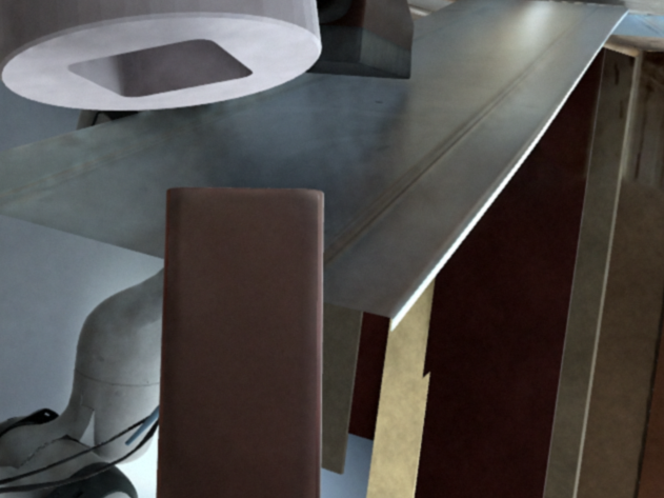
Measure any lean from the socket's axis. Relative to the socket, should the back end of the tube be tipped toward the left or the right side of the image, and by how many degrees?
Toward the right side, 7 degrees

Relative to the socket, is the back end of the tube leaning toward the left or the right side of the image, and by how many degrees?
Toward the left side, 7 degrees

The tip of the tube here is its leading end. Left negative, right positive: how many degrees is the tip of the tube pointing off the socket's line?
7°

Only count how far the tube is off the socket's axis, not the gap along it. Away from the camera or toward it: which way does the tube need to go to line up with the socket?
away

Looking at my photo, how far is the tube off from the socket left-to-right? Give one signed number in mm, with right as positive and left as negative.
+11 mm

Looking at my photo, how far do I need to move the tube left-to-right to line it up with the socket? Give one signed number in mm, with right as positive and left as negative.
-11 mm
